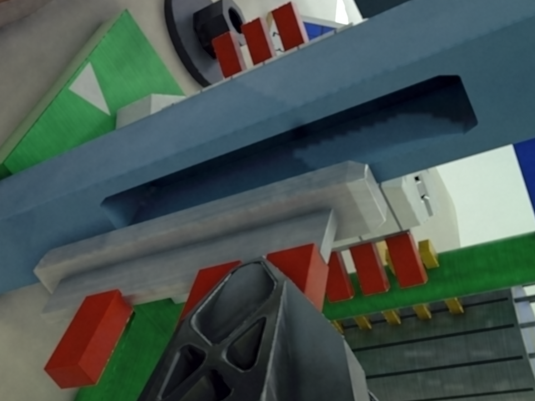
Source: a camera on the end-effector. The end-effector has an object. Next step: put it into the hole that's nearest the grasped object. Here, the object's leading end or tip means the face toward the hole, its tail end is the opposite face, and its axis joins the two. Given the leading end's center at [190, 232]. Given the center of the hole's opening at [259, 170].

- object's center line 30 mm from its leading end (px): [142, 339]
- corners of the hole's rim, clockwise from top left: [96, 200], [456, 68], [481, 129], [124, 240]
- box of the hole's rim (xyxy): [96, 68, 481, 240]
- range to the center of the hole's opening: 12.7 cm

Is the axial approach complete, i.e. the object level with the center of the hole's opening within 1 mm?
no
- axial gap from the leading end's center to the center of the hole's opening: 8 mm
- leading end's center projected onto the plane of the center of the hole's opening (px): [201, 210]

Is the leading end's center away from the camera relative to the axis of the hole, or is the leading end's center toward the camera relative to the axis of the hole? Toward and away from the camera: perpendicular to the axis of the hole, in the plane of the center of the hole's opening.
away

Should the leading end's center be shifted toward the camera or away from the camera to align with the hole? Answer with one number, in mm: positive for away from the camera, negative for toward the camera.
-16

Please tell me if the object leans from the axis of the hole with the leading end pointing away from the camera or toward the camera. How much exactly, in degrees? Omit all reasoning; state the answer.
toward, 1°

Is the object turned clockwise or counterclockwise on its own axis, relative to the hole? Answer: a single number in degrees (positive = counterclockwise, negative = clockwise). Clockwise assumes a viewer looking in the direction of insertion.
-1

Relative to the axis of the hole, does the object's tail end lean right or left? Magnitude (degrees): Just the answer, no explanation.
right, 1°
